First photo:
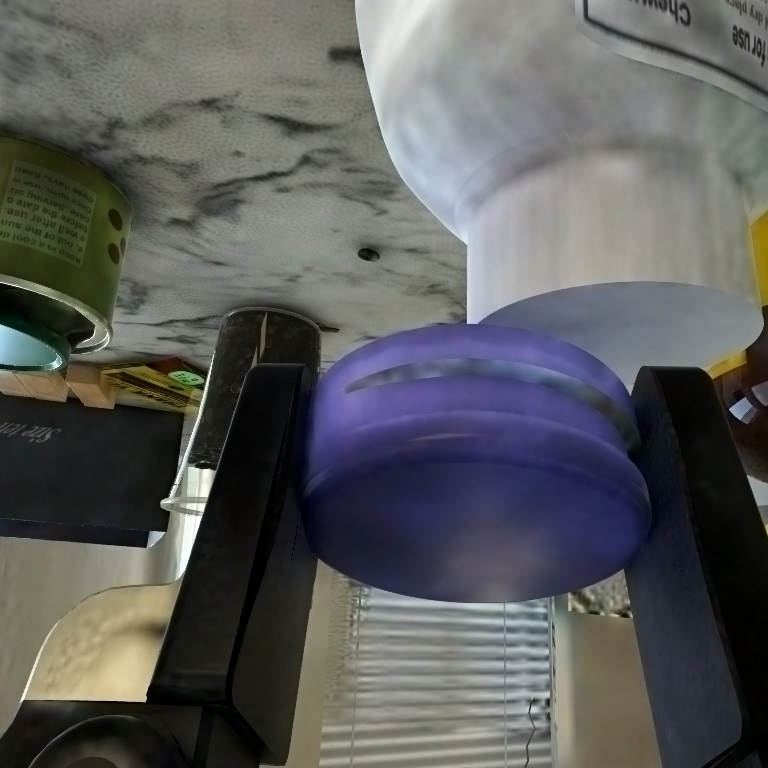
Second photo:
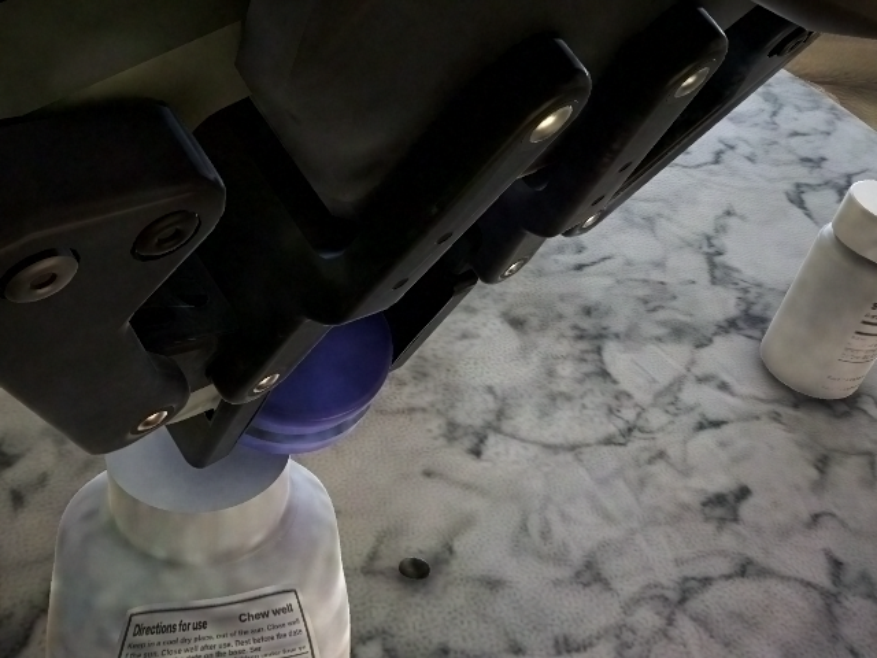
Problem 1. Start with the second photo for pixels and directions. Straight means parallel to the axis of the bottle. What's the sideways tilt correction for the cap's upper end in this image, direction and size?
Left, 10°
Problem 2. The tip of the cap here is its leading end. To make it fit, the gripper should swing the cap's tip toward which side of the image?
Right
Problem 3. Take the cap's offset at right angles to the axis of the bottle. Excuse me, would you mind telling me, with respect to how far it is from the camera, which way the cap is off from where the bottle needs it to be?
Too far from the camera
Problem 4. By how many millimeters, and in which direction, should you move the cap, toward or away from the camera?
9.7 mm toward the camera
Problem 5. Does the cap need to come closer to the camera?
Yes.
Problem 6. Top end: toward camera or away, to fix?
away
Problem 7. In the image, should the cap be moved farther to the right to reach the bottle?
No
